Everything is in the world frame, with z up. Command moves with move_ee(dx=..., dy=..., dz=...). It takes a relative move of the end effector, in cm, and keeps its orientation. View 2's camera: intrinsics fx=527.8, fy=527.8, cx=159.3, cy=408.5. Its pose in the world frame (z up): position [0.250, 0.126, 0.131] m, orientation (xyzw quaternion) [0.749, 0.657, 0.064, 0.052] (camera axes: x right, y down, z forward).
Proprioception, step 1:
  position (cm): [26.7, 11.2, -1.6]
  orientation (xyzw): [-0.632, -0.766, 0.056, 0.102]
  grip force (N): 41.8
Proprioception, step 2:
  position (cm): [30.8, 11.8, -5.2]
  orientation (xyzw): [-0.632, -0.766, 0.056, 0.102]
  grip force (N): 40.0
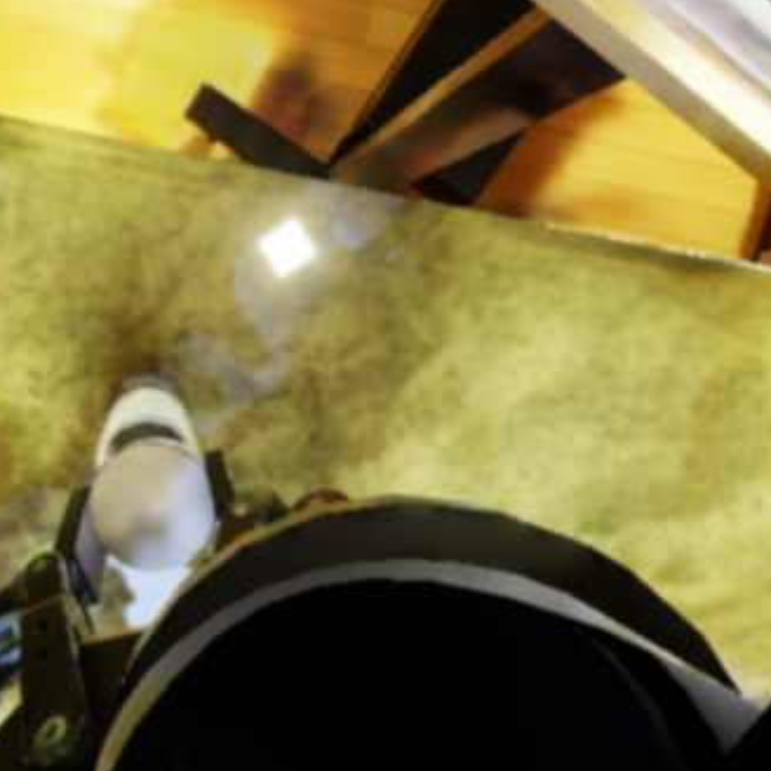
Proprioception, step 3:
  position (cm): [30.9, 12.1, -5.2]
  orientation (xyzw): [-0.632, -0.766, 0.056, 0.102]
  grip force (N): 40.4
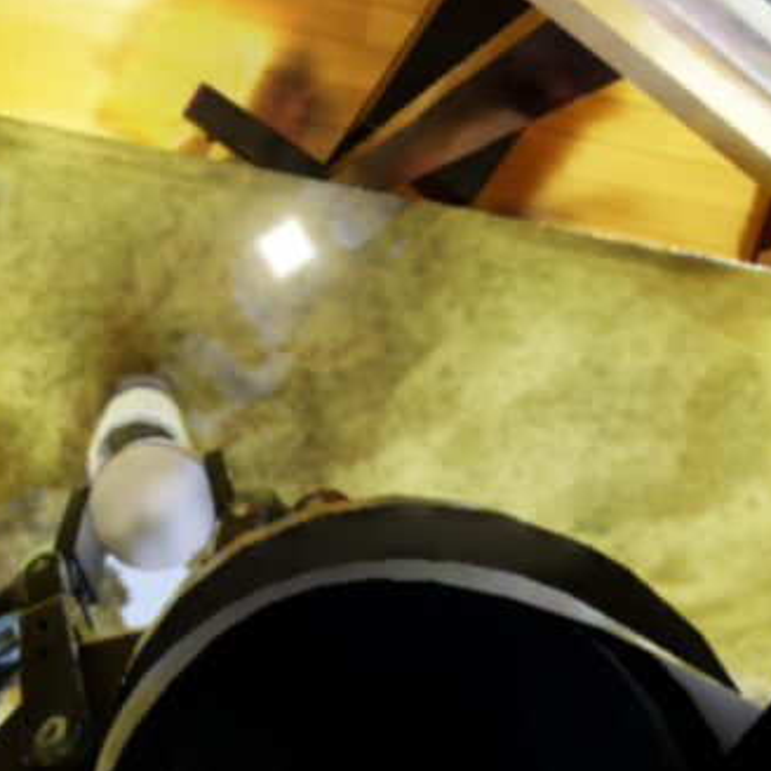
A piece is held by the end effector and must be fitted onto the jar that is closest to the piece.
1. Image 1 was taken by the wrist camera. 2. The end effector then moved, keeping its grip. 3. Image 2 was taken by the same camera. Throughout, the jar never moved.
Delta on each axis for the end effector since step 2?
[0.1, 0.3, 0.0]
